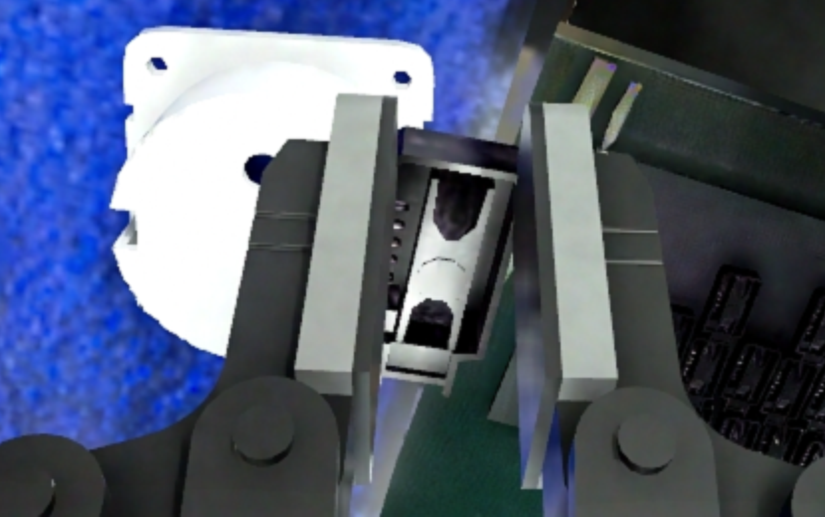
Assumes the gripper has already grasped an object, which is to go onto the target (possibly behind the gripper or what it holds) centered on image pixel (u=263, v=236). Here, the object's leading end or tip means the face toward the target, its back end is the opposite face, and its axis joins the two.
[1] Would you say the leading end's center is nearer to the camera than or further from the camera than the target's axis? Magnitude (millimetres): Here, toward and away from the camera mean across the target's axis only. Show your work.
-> Leading end at (435, 245), target at (263, 236)
Gap along the axis ≈ 7.6 mm
Pushed straight on, it lands at (436, 220)
Its miss has a component of 45.7 px nearer to the camera
Scale that way ≈ 6.53 px/mm
Offset = 45.7 / 6.53 = 7.0 mm
So: nearer, 7.0 mm
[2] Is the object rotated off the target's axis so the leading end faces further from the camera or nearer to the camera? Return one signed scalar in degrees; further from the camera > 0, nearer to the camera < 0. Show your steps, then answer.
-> If it were straight, the object would be seen about 27° from end-on
It's seen about 33° from end-on
Its back end leans 33 - 27 = 6° further from the camera, so its leading end points nearer to the camera
So: -6
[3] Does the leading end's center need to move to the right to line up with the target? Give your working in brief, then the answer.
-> Leading end at (435, 245), target at (263, 236)
Gap along the axis ≈ 7.6 mm
Pushed straight on, it lands at (436, 220)
Its miss has a component of 167.3 px to the right
Scale that way ≈ 7.32 px/mm
Offset = 167.3 / 7.32 = 22.9 mm
So: no
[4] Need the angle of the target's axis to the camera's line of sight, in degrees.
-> 28°
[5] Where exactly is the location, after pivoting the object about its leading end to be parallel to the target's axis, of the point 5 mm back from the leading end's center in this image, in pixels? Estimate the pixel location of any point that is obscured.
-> (435, 263)
